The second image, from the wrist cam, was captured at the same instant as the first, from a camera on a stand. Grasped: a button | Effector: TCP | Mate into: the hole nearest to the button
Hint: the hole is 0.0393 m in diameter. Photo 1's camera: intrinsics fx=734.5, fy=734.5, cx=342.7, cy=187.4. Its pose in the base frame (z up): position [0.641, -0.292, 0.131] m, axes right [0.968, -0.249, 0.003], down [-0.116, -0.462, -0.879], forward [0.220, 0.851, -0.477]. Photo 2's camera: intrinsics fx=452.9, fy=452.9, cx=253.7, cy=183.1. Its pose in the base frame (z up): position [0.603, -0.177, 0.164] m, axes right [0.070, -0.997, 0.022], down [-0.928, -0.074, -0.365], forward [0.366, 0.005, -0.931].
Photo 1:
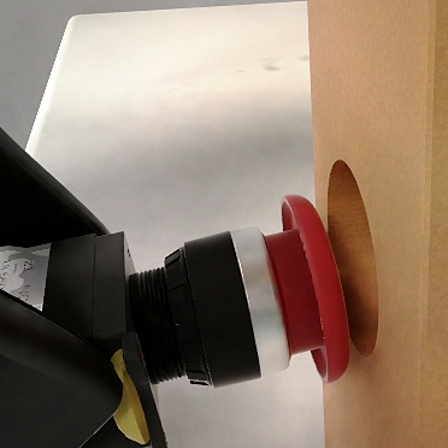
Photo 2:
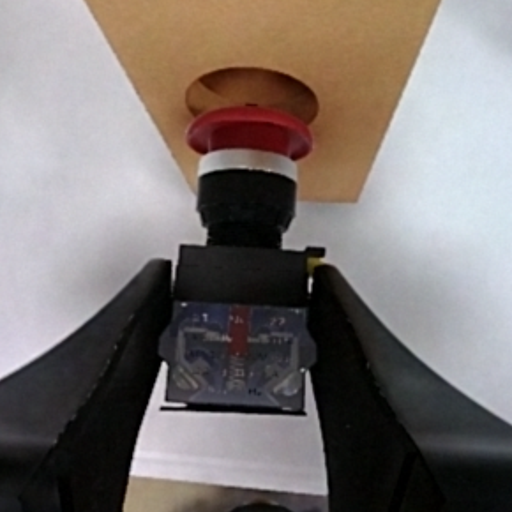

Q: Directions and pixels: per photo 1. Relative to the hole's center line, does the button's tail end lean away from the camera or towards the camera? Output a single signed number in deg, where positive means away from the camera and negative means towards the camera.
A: 2
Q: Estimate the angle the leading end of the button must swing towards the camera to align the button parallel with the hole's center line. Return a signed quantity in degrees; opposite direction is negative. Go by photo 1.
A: -2
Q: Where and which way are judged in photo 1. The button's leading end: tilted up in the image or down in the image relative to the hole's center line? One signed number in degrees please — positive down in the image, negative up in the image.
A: -5
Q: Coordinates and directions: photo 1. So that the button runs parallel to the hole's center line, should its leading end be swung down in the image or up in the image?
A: Down
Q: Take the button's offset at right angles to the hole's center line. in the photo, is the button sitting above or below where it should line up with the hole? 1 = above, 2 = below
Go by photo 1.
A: 2
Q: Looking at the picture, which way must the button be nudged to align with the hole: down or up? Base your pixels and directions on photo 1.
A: Up
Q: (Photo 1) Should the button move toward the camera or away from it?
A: toward
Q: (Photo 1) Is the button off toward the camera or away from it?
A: away
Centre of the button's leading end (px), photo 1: (330, 281)
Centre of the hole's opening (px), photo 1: (349, 257)
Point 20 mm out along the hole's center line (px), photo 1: (250, 271)
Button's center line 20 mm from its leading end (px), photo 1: (233, 305)
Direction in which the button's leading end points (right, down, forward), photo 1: [0.96, -0.21, 0.19]
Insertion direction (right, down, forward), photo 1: [0.97, -0.12, 0.22]
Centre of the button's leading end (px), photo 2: (250, 127)
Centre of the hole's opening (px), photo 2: (251, 107)
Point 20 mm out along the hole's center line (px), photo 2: (246, 169)
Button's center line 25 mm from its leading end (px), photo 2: (245, 208)
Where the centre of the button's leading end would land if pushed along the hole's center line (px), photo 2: (251, 116)
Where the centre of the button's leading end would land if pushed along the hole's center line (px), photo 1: (349, 278)
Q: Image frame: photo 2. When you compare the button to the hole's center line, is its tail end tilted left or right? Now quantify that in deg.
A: 1° right
